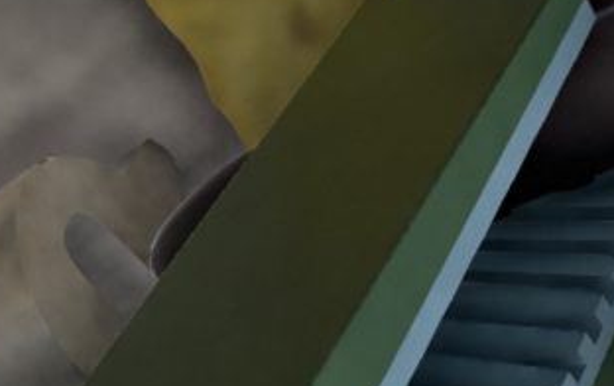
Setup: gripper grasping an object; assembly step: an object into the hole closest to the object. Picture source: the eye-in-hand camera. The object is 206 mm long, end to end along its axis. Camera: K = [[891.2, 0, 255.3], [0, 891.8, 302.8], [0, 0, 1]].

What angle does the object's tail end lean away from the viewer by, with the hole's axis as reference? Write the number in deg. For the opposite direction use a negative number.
-5

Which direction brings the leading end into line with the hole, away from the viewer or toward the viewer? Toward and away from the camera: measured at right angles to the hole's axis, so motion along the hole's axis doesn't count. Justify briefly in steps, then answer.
Leading end at (166, 277), hole at (127, 282)
Gap along the axis ≈ 2.4 mm
Pushed straight in, it lands at (151, 285)
Its miss has a component of 19.7 px away from the viewer
Scale that way ≈ 4.33 px/mm
Offset = 19.7 / 4.33 = 4.5 mm
=> Toward

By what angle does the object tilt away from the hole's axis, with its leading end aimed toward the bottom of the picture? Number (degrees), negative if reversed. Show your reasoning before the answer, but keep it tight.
Leading end at (166, 277)
50 mm back along its center line: (547, 104)
If it were straight, that would be at (536, 67)
The difference has a component of 36.1 px toward the bottom of the picture
At about 10.13 px/mm, that's 36.1 / 10.13 = 3.6 mm
Its tail end leans asin(3.6 / 50) = 4° that way, so its leading end points toward the top of the picture
=> -4

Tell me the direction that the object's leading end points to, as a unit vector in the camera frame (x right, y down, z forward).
[-0.79, 0.32, 0.52]

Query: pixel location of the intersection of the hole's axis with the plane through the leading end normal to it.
(142, 274)
